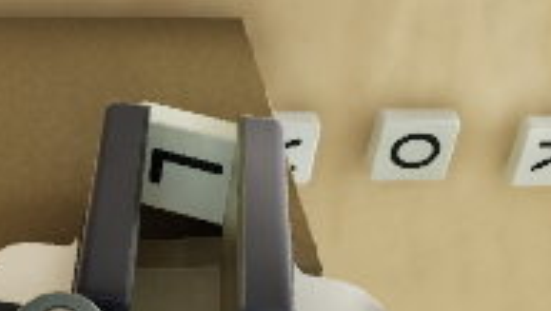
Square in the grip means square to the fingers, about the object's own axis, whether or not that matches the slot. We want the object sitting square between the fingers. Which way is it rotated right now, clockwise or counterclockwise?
Right now it's rotated clockwise, by 9°.
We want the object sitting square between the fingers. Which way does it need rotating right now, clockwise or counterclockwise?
It needs rotating counterclockwise, by 9°.
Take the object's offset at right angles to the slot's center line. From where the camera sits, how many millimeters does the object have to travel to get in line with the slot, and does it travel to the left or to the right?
1.8 mm, to the left
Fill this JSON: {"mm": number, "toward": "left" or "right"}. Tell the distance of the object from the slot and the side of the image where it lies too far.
{"mm": 1.8, "toward": "right"}
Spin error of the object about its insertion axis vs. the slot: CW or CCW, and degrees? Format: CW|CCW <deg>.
CW 20
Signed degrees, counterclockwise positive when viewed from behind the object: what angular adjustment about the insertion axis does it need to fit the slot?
+20
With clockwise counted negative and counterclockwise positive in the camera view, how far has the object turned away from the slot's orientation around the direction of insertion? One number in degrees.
-20°
